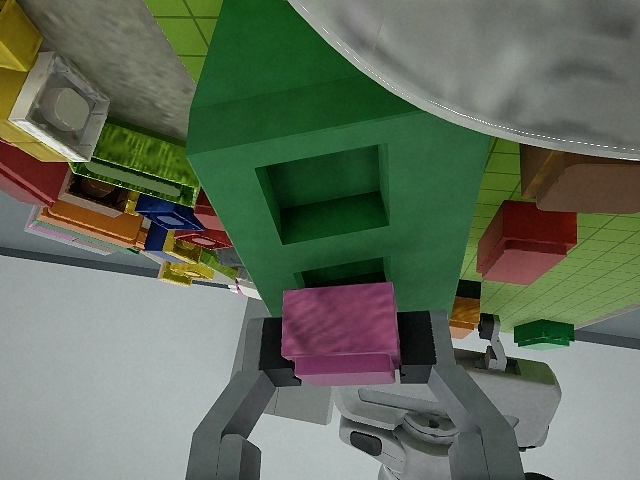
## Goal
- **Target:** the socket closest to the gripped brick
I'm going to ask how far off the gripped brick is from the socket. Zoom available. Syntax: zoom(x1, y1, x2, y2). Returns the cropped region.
zoom(160, 150, 450, 440)
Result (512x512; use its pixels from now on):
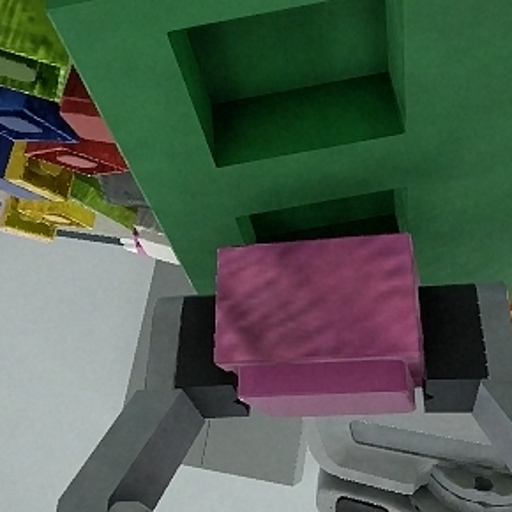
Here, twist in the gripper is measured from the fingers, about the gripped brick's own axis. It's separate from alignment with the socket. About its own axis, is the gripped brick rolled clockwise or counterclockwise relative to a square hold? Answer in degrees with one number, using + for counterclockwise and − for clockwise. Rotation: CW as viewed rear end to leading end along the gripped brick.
5
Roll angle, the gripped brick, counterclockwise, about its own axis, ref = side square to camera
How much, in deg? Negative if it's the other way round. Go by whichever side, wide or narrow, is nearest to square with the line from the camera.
9
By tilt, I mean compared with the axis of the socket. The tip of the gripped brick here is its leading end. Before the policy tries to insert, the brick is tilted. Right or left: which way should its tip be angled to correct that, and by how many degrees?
Left, 8 degrees
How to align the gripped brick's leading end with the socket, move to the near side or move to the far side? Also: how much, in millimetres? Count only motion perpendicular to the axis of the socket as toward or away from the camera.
far side, 12.5 mm
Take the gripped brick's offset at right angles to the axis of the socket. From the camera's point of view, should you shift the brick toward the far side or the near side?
The far side
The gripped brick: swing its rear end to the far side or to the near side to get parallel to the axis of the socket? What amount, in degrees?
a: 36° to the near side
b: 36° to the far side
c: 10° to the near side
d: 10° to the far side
c
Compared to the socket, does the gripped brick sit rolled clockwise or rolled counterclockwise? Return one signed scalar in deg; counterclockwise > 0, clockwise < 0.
5
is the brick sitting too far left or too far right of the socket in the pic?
too far left
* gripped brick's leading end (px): [327, 268]
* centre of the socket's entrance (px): [328, 244]
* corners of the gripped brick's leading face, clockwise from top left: [216, 247], [409, 231], [421, 286], [262, 296]
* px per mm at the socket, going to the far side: 2.5
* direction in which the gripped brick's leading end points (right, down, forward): [-0.01, -0.90, 0.43]
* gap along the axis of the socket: 11.8 mm
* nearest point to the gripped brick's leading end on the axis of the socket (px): [338, 297]
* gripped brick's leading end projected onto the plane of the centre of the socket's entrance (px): [317, 213]
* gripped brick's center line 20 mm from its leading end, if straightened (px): [345, 375]
